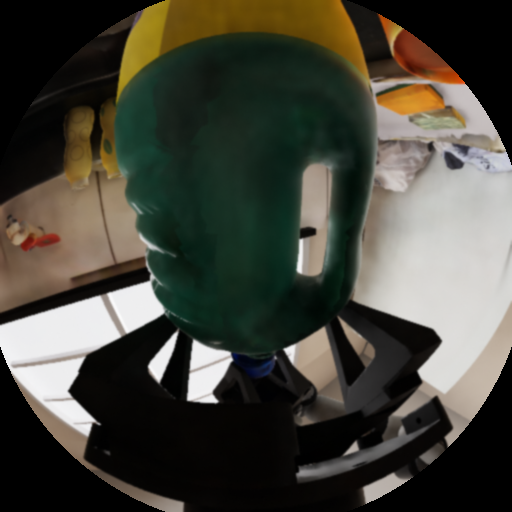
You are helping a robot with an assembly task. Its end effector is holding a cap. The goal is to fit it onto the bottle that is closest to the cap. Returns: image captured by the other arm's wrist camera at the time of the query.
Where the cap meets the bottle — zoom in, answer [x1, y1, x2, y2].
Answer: [220, 300, 320, 400]
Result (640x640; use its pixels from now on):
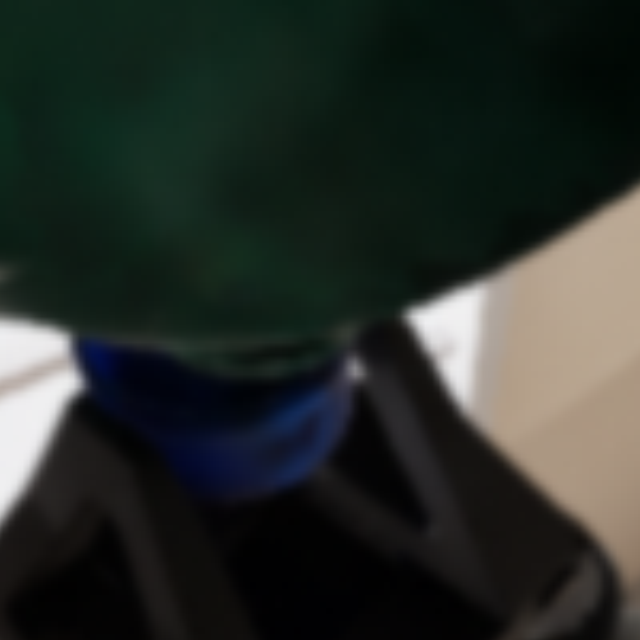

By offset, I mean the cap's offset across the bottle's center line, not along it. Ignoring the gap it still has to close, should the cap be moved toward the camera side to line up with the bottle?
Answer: Yes

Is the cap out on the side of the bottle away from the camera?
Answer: Yes

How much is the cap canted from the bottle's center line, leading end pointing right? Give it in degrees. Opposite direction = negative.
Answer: -2.3

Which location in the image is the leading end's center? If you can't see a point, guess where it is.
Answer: [209, 308]

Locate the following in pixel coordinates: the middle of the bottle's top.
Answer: [254, 283]

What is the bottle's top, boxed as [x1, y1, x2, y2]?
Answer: [129, 197, 379, 380]

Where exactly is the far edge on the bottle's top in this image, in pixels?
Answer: [245, 198]

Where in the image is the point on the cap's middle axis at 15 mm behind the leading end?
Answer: [222, 381]

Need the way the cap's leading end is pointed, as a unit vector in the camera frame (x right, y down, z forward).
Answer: [-0.10, -0.92, -0.37]

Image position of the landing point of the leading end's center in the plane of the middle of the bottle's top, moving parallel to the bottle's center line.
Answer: [203, 253]

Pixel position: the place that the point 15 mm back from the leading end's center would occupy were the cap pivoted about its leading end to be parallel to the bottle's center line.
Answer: [218, 380]

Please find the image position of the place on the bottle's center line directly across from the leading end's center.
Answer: [258, 337]
